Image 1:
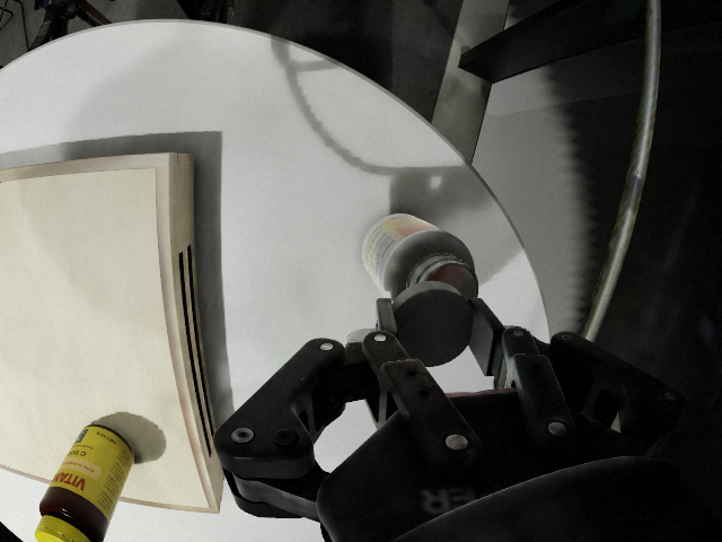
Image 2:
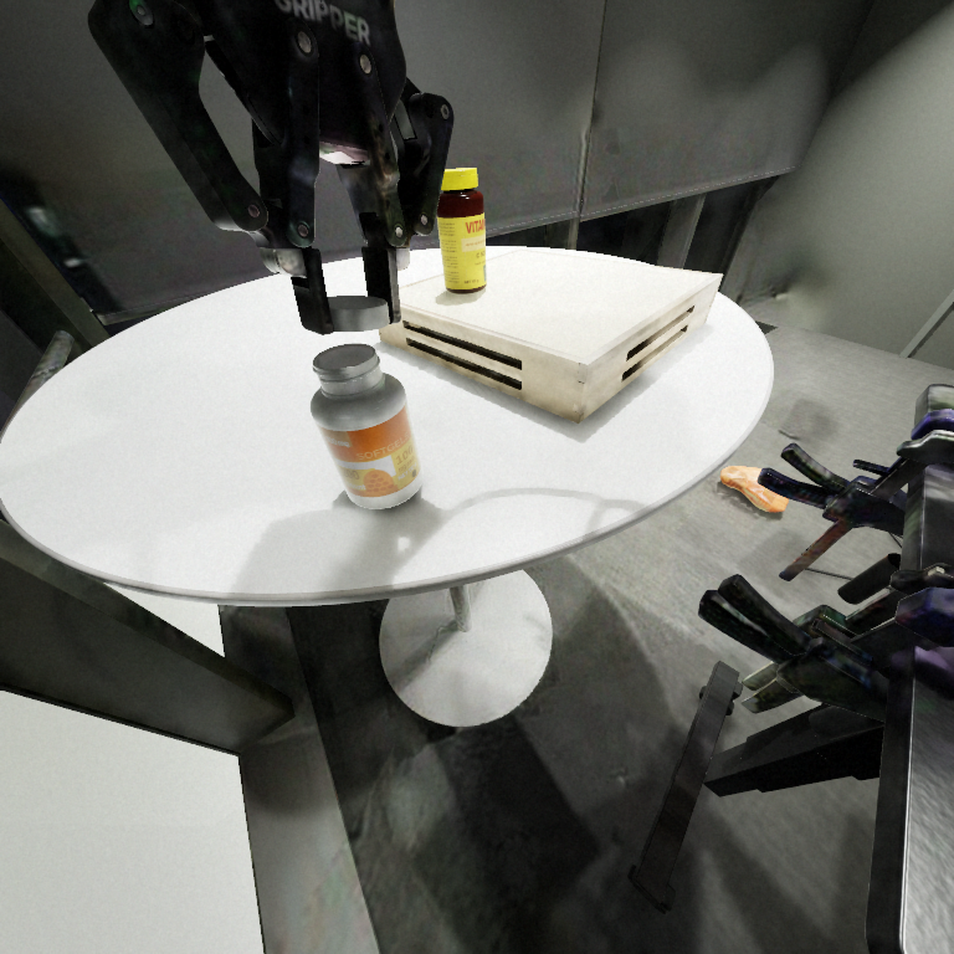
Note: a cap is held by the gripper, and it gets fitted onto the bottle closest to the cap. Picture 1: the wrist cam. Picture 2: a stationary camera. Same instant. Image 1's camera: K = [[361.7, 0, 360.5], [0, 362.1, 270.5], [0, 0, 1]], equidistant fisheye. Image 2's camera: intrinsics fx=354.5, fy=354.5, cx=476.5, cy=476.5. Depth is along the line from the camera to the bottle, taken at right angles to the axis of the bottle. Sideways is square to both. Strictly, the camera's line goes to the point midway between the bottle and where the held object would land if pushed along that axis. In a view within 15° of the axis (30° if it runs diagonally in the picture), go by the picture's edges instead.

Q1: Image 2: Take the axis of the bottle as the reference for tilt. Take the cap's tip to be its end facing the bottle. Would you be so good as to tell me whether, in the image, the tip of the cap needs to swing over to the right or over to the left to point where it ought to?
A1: It needs to swing 8° over to the right.

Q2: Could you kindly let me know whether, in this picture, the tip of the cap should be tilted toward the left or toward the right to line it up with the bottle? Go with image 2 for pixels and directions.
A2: The tip should be tilted toward the right.

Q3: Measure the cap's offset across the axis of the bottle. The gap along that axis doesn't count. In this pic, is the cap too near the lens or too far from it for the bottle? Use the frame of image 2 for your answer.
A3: Too far

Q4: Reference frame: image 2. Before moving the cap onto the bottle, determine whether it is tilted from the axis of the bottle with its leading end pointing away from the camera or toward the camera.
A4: Toward

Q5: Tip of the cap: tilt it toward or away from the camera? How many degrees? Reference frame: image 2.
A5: Away, 4°
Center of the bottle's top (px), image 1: (449, 295)
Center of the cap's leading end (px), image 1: (428, 320)
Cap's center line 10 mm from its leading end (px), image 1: (432, 329)
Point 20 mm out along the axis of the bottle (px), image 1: (466, 310)
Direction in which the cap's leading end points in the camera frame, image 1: [-0.02, -0.30, 0.96]
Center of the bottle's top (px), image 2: (344, 355)
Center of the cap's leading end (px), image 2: (353, 322)
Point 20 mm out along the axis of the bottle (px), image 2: (332, 318)
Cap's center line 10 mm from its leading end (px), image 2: (350, 303)
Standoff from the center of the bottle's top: 11.7 mm
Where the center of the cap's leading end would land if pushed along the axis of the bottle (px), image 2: (359, 343)
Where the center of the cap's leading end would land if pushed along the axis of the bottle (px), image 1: (420, 311)
